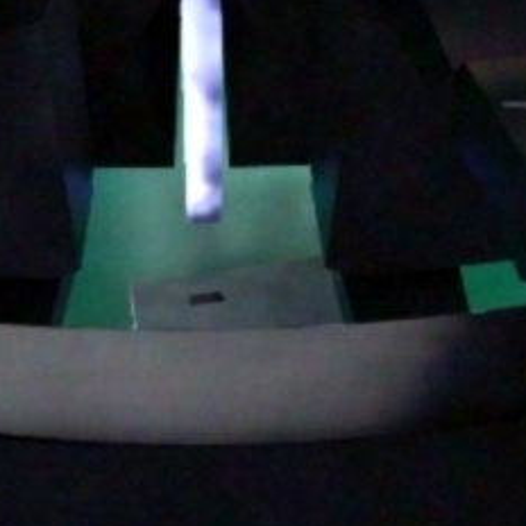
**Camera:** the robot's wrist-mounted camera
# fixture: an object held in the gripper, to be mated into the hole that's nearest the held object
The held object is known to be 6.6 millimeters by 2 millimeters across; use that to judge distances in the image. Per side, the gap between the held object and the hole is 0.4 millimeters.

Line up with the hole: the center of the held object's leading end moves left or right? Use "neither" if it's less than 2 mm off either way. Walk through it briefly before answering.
Leading end at (204, 219), hole at (206, 298)
Gap along the axis ≈ 23.2 mm
Pushed straight in, it lands at (204, 292)
Its miss has a component of 2.3 px left
Scale that way ≈ 4.58 px/mm
Offset = 2.3 / 4.58 = 0.5 mm
Final answer: neither
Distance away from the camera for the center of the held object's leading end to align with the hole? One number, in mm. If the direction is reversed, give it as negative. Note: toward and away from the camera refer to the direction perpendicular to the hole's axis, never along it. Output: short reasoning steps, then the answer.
Leading end at (204, 219), hole at (206, 298)
Gap along the axis ≈ 23.2 mm
Pushed straight in, it lands at (204, 292)
Its miss has a component of 6.2 px farther from the camera
Scale that way ≈ 3.47 px/mm
Offset = 6.2 / 3.47 = 1.8 mm
Final answer: -1.8
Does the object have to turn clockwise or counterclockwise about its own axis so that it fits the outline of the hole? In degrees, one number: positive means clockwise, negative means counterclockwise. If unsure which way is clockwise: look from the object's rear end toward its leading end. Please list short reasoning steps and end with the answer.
Across its leading end, its midline runs from (187, 220) to (220, 219)
Matched to the hole, that would run from (187, 222) to (220, 217)
So it's rolled about 10° clockwise
Final answer: -10
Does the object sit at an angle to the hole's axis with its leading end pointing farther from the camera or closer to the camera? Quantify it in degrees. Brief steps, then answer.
If it were straight, the object would be seen about 45° from end-on
It's seen about 45° from end-on
Its rear end leans 45 - 45 = 0°
Final answer: 0°
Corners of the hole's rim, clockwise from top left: (188, 295), (221, 291), (224, 300), (190, 305)
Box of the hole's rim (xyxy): [188, 291, 224, 305]
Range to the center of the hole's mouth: 16.4 cm
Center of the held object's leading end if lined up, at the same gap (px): (206, 226)
